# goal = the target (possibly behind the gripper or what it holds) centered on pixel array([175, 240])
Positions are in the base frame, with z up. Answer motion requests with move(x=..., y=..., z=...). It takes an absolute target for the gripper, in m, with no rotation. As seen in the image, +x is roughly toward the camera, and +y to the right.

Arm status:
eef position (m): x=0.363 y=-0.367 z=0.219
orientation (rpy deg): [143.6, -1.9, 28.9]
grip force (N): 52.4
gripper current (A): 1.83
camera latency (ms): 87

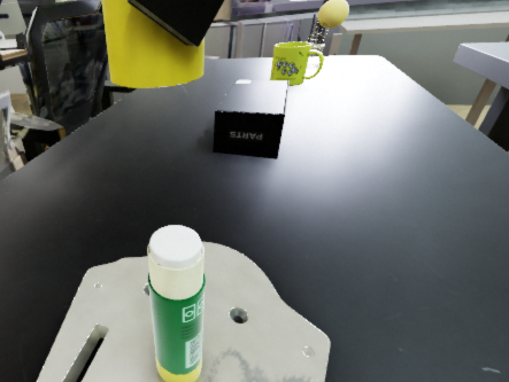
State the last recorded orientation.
[143.6, -1.9, 28.9]
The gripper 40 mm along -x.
move(x=0.323, y=-0.367, z=0.219)
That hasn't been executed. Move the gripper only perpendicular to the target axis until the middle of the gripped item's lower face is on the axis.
move(x=0.361, y=-0.362, z=0.219)
